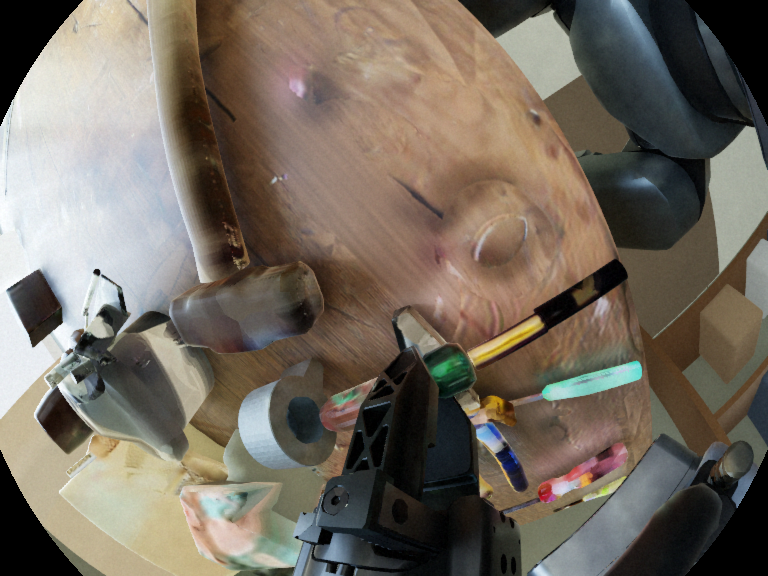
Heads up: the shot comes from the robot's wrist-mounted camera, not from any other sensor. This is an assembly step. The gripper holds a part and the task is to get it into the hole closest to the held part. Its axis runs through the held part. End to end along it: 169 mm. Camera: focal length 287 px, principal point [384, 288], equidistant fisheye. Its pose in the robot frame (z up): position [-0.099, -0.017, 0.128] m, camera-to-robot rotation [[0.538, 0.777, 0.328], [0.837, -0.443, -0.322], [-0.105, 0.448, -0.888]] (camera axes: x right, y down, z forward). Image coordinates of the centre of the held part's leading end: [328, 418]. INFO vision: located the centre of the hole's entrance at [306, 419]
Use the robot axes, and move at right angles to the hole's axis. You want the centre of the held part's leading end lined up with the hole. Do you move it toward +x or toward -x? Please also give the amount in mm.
-x, 10.6 mm
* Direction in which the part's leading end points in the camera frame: [-0.83, 0.48, 0.27]

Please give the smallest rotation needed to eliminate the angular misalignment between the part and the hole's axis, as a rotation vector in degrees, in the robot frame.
[4, 0, -1]

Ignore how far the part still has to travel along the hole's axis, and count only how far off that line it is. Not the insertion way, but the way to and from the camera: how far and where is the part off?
13.0 mm too far from the camera

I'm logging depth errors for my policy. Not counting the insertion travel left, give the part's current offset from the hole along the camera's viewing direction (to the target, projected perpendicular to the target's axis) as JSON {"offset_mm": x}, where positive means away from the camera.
{"offset_mm": 13.0}
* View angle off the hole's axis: 46.6°
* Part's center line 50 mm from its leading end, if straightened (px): [406, 393]

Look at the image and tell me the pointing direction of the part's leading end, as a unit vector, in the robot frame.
[0.01, -1.00, 0.06]

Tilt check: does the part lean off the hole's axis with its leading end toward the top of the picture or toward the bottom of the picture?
Down

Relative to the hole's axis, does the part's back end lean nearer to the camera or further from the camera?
Further

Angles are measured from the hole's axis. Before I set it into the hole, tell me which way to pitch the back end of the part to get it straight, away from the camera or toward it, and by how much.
Toward the camera by 2.2°
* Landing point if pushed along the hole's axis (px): [322, 419]
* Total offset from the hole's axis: 13.2 mm
